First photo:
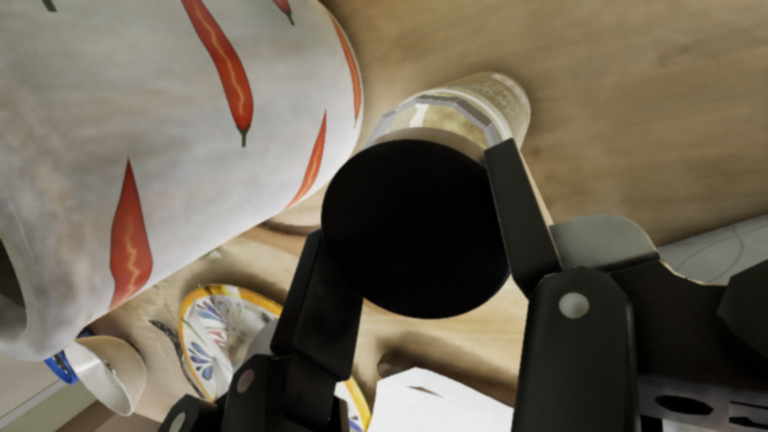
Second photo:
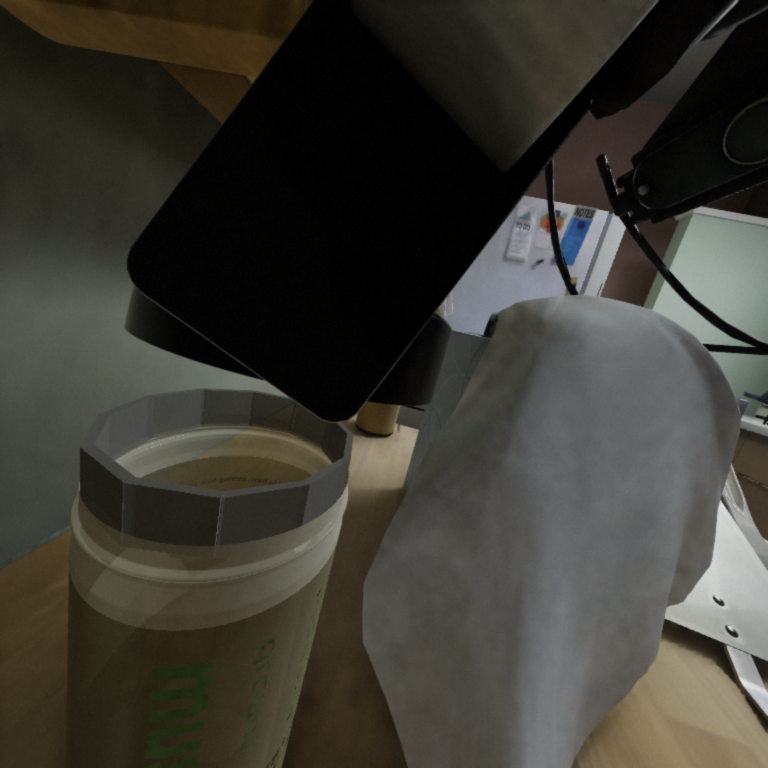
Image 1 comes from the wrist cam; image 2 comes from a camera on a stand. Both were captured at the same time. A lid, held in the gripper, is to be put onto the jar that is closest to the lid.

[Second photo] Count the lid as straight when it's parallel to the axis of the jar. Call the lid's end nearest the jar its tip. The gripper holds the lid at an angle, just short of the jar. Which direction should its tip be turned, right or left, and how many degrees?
Right, 5 degrees
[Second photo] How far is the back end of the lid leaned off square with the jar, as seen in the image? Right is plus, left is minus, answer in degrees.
5°
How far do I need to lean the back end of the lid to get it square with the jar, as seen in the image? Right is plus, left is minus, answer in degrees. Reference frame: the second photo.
-5°
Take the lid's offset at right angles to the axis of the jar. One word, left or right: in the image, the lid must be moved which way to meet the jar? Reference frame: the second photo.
left
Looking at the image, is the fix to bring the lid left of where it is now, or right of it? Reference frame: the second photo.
The fix is to bring it left.
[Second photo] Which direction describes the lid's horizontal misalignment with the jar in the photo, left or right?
Right
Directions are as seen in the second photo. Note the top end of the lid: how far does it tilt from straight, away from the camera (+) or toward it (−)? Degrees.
5°
